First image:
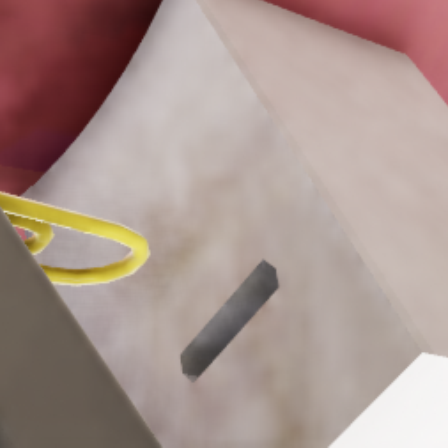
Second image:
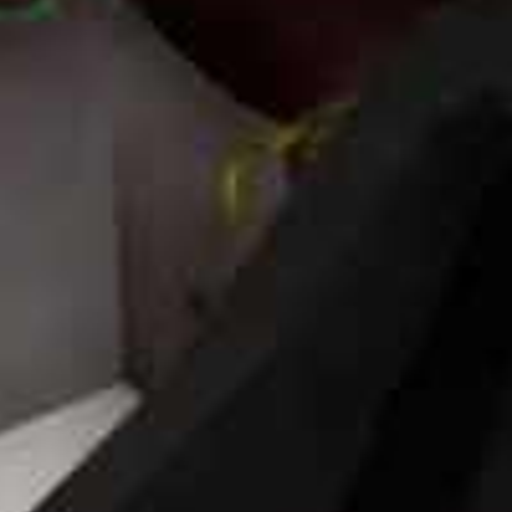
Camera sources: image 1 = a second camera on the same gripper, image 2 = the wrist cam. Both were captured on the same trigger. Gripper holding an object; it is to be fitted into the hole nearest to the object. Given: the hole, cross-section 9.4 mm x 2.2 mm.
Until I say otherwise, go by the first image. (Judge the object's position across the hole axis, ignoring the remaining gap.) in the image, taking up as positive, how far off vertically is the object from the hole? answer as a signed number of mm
+2 mm

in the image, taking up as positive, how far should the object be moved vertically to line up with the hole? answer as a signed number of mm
-2 mm

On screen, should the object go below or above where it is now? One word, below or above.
below

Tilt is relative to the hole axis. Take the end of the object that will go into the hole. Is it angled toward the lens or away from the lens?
Toward the lens

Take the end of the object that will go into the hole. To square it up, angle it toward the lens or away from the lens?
Away from the lens

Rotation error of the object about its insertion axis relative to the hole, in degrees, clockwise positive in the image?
+23

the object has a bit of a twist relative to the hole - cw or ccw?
cw

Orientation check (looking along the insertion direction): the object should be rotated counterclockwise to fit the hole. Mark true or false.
True

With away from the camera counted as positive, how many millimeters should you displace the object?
-6 mm

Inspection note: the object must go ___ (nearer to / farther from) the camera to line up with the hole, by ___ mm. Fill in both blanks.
Nearer to, 6 mm

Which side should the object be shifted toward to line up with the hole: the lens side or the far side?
the lens side
